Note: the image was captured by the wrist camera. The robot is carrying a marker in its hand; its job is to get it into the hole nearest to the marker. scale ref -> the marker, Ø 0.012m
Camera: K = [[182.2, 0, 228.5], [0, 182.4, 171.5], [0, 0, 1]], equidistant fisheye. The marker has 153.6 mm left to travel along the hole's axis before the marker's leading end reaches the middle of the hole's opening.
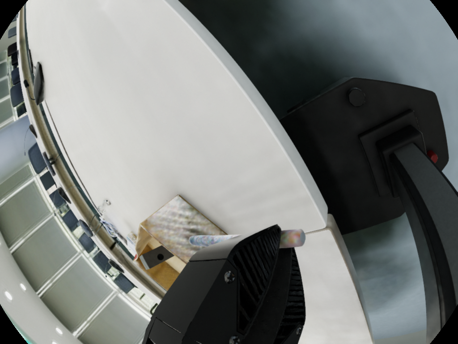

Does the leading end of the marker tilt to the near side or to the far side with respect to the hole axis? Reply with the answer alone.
Far side
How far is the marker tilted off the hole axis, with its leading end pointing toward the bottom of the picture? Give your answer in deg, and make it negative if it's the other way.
-12
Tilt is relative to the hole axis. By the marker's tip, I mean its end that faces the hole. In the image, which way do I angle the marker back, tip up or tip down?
Tip down
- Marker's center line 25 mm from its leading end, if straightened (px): [201, 235]
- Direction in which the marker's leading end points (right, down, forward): [-0.57, 0.30, 0.76]
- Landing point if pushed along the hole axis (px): [161, 255]
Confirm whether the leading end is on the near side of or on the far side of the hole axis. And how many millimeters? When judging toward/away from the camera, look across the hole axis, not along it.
3.4 mm to the far side
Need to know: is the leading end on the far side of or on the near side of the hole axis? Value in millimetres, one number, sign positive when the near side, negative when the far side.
-3.4
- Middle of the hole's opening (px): [160, 256]
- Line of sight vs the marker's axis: 24 degrees
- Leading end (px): [192, 240]
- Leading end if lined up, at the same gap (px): [190, 242]
